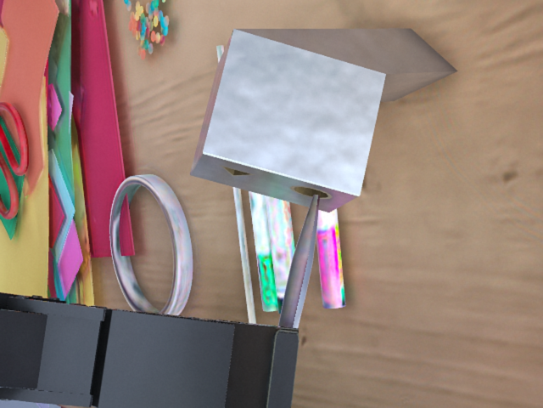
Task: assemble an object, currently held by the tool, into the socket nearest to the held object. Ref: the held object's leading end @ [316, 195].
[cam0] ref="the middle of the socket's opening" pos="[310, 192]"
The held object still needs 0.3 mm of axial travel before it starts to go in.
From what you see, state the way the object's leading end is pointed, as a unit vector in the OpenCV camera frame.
[0.22, -0.95, 0.21]

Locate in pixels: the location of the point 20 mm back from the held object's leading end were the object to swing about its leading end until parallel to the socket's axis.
[303, 253]

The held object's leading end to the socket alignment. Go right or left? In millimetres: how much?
left, 2 mm

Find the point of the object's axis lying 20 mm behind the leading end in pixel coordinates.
[304, 253]

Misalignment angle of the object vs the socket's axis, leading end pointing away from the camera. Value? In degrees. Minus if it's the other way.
1

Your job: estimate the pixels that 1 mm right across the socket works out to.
3.0

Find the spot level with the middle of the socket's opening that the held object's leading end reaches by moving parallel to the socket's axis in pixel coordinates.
[317, 194]

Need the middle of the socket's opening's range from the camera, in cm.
29.4 cm

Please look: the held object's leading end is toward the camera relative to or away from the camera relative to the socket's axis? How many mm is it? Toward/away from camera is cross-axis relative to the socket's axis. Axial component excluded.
away, 1 mm
